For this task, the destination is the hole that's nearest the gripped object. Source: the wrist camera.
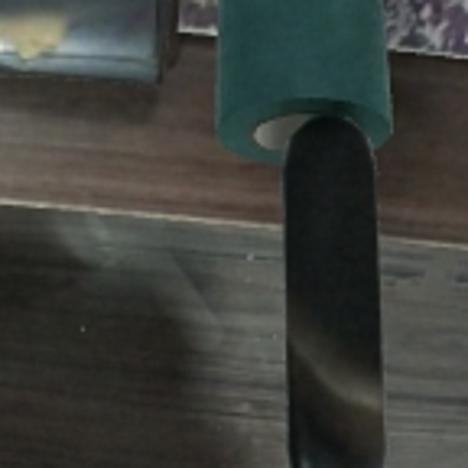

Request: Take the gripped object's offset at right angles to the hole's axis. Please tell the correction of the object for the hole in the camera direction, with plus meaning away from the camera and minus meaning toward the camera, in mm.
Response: +8.3 mm
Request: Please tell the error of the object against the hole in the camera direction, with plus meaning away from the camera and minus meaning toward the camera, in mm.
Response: -8.3 mm
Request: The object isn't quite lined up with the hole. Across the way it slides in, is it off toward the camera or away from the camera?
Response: toward
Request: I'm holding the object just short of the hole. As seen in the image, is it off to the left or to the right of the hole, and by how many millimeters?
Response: To the right, 4.8 mm
